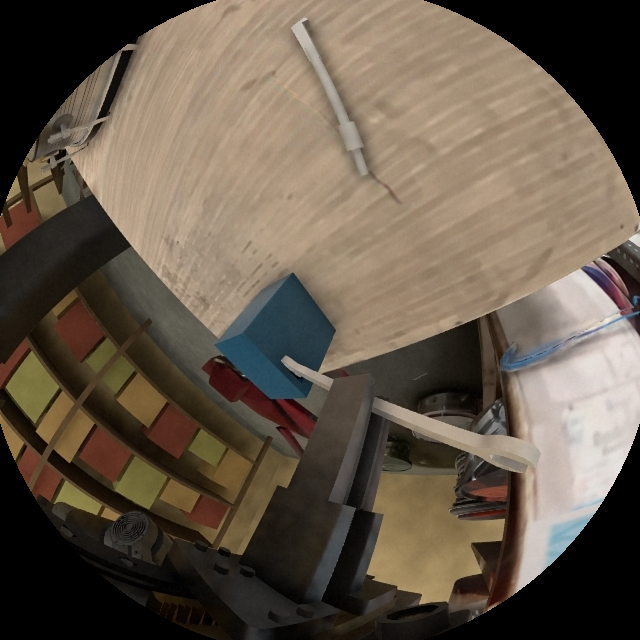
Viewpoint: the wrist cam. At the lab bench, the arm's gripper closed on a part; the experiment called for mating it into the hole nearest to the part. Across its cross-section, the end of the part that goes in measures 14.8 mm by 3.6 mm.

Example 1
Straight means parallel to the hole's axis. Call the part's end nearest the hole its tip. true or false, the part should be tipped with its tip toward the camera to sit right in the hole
true
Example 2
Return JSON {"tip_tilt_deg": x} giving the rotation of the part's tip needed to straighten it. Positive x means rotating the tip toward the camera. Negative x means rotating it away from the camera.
{"tip_tilt_deg": 19}
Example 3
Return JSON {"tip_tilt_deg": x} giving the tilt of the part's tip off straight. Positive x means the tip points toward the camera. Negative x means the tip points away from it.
{"tip_tilt_deg": -19}
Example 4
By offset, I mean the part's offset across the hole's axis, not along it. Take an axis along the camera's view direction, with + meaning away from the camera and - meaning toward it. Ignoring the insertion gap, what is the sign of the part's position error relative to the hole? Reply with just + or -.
-
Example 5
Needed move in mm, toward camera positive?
-9 mm
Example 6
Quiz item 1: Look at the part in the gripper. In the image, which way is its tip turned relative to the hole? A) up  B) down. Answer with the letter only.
A
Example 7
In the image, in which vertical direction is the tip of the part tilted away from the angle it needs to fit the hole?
Up
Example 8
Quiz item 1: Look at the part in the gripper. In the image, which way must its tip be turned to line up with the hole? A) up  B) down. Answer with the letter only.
B
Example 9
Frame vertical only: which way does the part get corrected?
Toward the bottom
